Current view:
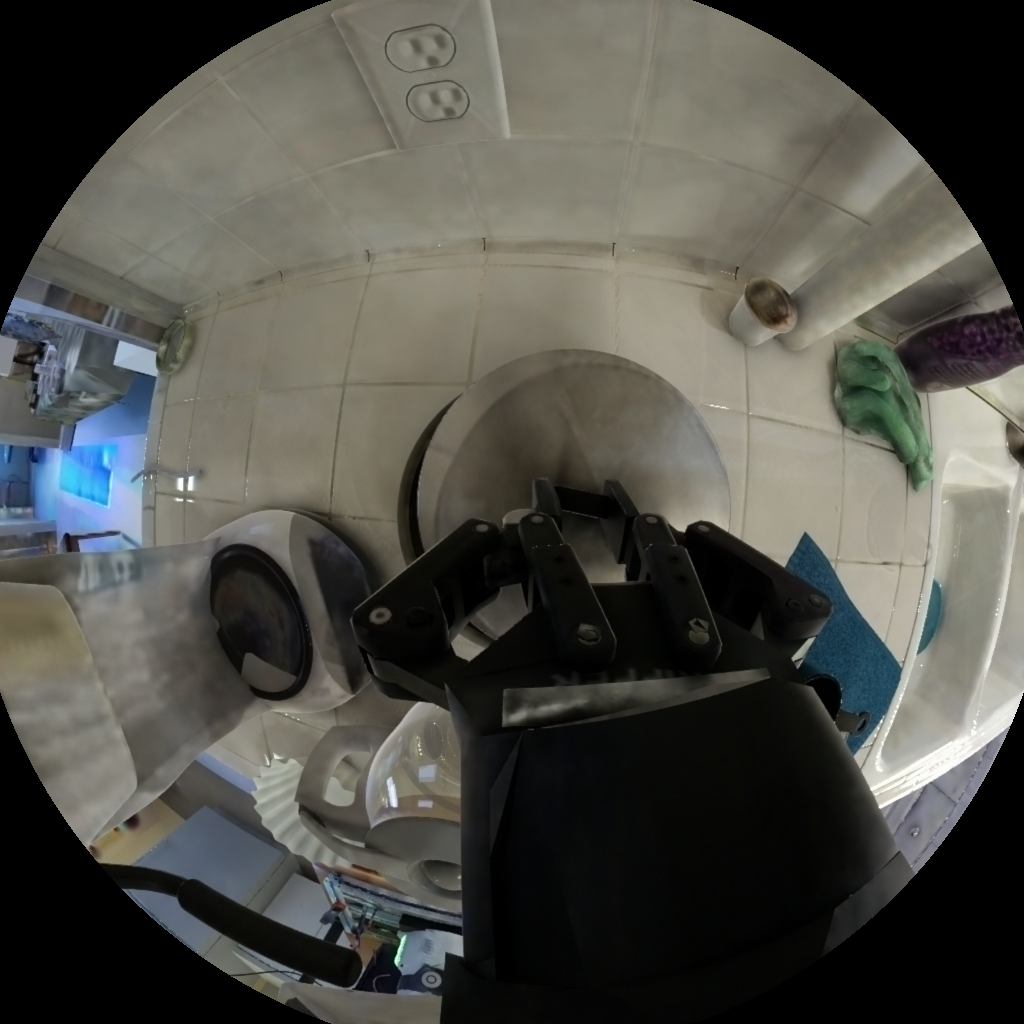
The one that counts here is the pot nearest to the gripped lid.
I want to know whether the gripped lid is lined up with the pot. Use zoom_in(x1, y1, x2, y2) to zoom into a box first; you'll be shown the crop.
zoom_in(230, 180, 860, 810)
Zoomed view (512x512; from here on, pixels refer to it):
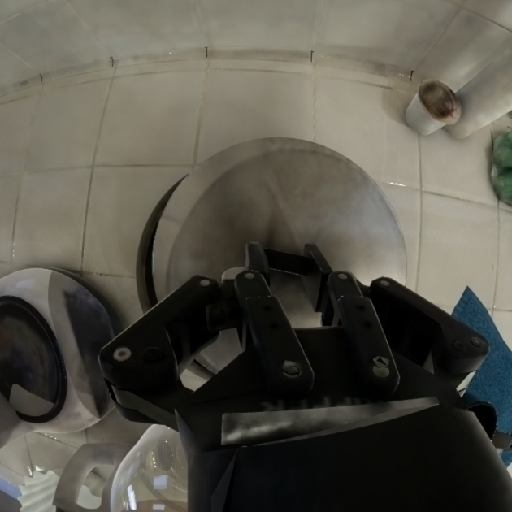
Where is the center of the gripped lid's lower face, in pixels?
[281, 263]
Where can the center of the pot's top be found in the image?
[251, 273]
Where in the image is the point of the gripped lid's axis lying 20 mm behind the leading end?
[283, 263]
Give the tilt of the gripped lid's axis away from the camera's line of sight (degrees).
3°
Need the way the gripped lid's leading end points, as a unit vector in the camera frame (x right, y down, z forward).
[0.12, 0.00, 0.99]
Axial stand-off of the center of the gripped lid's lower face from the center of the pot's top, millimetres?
Unclear when looking along the axis: roughly 5 to 27 mm. A side view would help.
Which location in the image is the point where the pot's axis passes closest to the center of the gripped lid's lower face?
[250, 274]
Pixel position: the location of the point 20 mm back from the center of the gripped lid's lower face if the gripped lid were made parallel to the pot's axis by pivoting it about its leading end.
[283, 264]
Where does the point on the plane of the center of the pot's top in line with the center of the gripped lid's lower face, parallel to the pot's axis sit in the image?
[280, 263]
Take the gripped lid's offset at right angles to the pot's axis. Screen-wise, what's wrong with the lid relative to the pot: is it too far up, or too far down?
It's too far up on the screen.
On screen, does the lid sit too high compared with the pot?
Yes
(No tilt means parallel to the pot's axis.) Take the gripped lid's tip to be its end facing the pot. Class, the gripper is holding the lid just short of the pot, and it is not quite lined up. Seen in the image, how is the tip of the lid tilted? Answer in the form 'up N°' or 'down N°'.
down 2°
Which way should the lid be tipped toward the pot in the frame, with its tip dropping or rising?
rising
